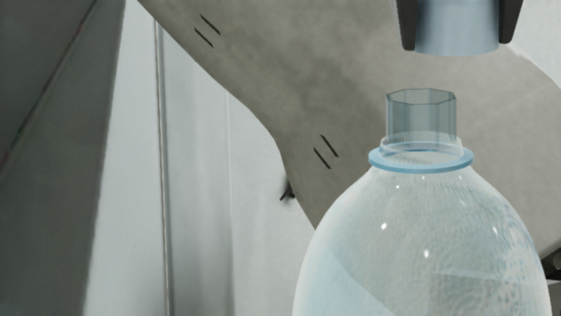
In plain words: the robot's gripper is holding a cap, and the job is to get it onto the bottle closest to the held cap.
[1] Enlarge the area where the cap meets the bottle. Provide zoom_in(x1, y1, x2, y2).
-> zoom_in(330, 0, 560, 230)
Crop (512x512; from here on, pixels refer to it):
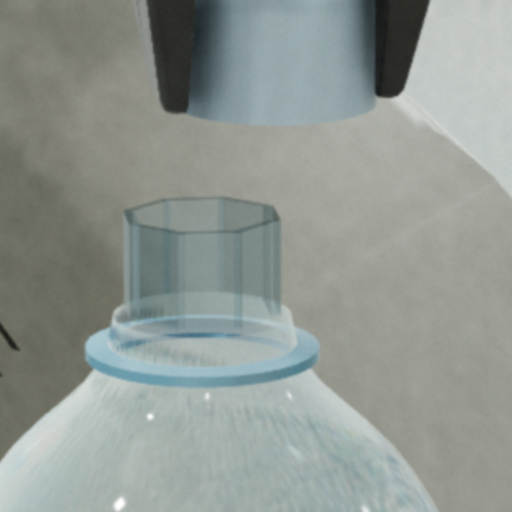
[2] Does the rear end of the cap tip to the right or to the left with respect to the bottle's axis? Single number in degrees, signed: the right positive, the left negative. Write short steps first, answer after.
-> Leading end at (273, 102)
10 mm back along its center line: (274, 31)
If it were straight, that would be at (273, 31)
The difference has a component of 0.6 px to the right
At about 7.22 px/mm, that's 0.6 / 7.22 = 0.1 mm
Its rear end leans asin(0.1 / 10) = 1° that way, so its leading end points to the left
So: +1
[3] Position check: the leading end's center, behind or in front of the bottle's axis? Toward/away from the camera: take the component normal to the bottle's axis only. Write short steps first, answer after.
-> Leading end at (273, 102), bottle at (201, 215)
Gap along the axis ≈ 15.2 mm
Pushed straight on, it lands at (273, 207)
Its miss has a component of 6.7 px away from the viewer
Scale that way ≈ 1.69 px/mm
Offset = 6.7 / 1.69 = 4.0 mm
So: behind
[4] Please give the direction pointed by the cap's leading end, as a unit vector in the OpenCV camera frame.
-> [0.01, 0.96, 0.28]
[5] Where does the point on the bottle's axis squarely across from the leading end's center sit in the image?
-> (201, 108)
